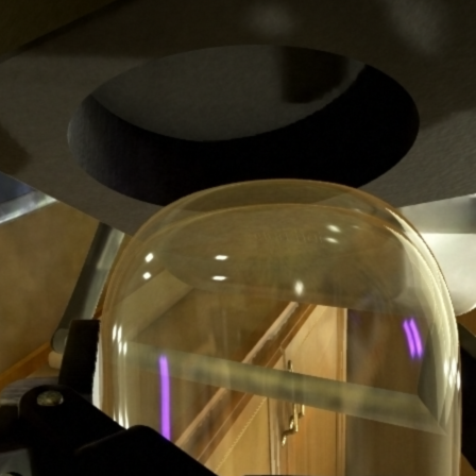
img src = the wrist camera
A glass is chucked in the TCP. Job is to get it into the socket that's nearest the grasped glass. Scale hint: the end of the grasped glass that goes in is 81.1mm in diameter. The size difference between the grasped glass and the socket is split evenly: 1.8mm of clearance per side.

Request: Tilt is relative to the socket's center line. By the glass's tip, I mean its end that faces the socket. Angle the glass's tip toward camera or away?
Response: away

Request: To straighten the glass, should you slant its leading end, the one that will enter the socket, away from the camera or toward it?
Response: away

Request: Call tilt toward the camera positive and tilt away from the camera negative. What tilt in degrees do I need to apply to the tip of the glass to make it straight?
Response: -3°

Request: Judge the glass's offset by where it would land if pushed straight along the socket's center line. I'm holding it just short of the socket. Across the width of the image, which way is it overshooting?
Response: To the right.

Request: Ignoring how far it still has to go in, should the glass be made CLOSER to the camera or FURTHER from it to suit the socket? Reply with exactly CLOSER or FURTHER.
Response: CLOSER
